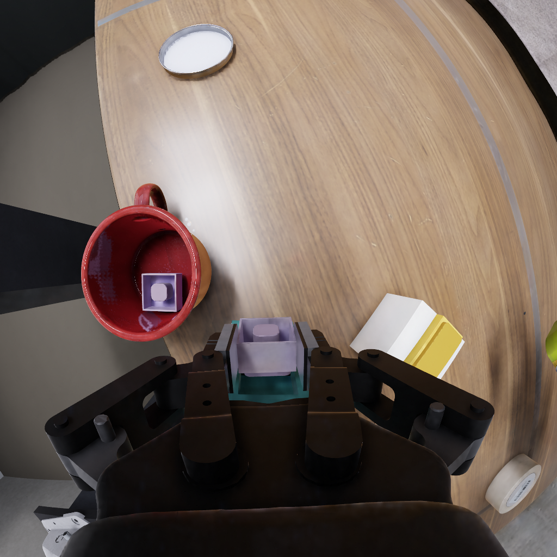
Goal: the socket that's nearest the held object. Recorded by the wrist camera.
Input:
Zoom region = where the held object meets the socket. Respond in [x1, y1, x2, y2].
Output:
[220, 290, 330, 400]
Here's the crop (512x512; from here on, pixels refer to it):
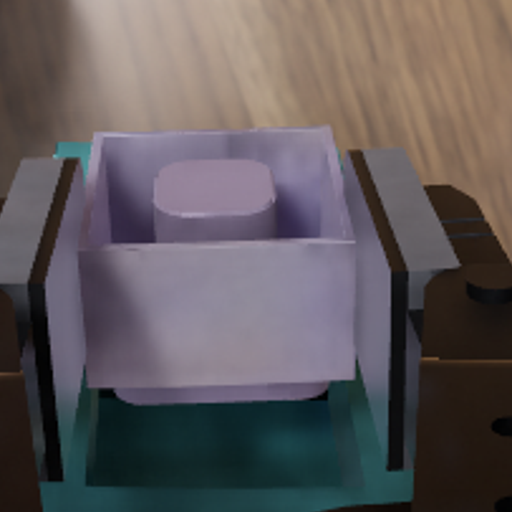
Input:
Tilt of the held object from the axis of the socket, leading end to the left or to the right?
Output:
Right
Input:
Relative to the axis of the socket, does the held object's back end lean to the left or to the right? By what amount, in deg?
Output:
Left, 4 deg
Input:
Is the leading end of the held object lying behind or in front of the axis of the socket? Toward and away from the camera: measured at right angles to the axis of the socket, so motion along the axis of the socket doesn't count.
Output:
In front
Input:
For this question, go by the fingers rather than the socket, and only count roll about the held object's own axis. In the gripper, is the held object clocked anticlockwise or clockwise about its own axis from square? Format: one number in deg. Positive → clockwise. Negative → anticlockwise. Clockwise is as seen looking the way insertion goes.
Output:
0
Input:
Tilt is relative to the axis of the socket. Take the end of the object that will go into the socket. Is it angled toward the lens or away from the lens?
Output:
Toward the lens
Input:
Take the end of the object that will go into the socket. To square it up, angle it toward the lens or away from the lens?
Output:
Away from the lens
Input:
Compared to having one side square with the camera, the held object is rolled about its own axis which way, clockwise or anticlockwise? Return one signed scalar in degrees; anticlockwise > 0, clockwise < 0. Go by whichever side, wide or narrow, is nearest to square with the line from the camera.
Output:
0
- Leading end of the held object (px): (220, 343)
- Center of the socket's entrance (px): (220, 401)
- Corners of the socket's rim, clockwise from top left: (97, 324), (334, 326), (365, 486), (84, 486)
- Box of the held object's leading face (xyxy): [113, 287, 331, 407]
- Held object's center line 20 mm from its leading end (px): (215, 210)
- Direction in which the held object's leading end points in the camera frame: [0.01, 0.96, 0.29]
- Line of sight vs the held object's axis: 56 deg
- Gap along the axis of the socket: 11.9 mm
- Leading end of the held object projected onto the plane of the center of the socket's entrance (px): (217, 413)
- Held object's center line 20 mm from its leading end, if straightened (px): (225, 213)
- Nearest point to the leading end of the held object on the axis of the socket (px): (223, 332)
